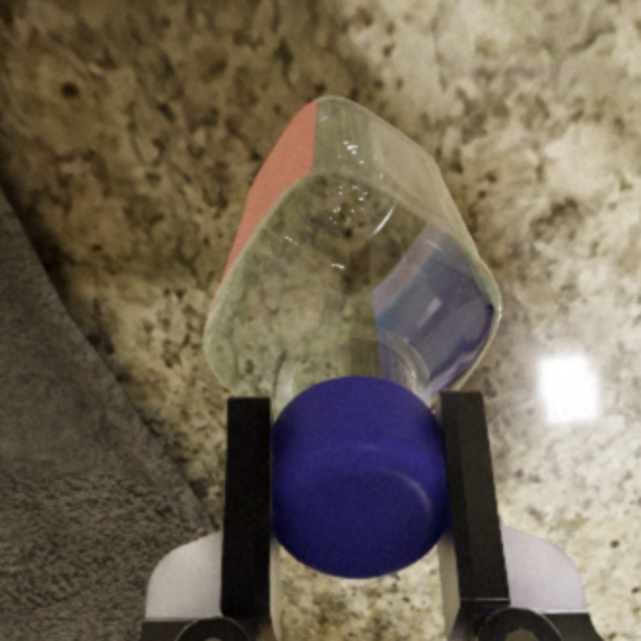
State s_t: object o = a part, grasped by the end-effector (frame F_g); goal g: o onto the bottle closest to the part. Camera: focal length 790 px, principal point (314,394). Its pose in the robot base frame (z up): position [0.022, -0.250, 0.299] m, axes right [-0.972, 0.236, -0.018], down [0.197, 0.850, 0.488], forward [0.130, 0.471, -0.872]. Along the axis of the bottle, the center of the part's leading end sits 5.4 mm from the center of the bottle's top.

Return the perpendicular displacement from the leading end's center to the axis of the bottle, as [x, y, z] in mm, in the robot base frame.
[-0.1, 0.3, 0.0]
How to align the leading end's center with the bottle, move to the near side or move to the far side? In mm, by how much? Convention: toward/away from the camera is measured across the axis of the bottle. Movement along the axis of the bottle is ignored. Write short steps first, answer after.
Leading end at (355,448), bottle at (355,433)
Gap along the axis ≈ 5.4 mm
Pushed straight on, it lands at (354,432)
Its miss has a component of 1.4 px to the near side
Scale that way ≈ 4.51 px/mm
Offset = 1.4 / 4.51 = 0.3 mm
Answer: 0.3 mm to the far side
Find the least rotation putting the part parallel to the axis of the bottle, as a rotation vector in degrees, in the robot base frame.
[3, 0, 0]
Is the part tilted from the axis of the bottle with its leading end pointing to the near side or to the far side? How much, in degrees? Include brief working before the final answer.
If it were straight, the part would be seen about 33° from end-on
It's seen about 36° from end-on
Its rear end leans 36 - 33 = 3° to the far side, so its leading end points to the near side
Answer: 3° to the near side
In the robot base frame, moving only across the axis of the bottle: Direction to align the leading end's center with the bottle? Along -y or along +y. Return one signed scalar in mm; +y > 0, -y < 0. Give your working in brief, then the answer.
Move right ≈ 0.1 mm, along [-0.99, 0.17, 0.00]
Move to the far side ≈ 0.3 mm, along [0.17, 0.99, 0.00]
y: 0.1 × 0.17 + 0.3 × 0.99 = 0.3 mm
Answer: +0.3
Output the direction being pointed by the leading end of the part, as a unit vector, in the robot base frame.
[0.00, -0.05, -1.00]
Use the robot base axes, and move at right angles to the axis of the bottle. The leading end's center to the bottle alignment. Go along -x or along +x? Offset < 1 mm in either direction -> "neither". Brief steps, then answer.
Move right ≈ 0.1 mm, along [-0.99, 0.17, 0.00]
Move to the far side ≈ 0.3 mm, along [0.17, 0.99, 0.00]
x: 0.1 × -0.99 + 0.3 × 0.17 = 0.0 mm
Answer: neither
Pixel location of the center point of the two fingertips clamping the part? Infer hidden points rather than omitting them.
(354,416)
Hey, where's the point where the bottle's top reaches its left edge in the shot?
(287,437)
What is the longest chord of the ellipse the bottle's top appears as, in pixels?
136
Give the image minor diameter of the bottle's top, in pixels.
115
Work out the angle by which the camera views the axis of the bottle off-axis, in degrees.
32
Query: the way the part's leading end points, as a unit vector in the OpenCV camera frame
[0.01, -0.53, 0.85]
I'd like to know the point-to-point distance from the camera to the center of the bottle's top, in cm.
14.9 cm
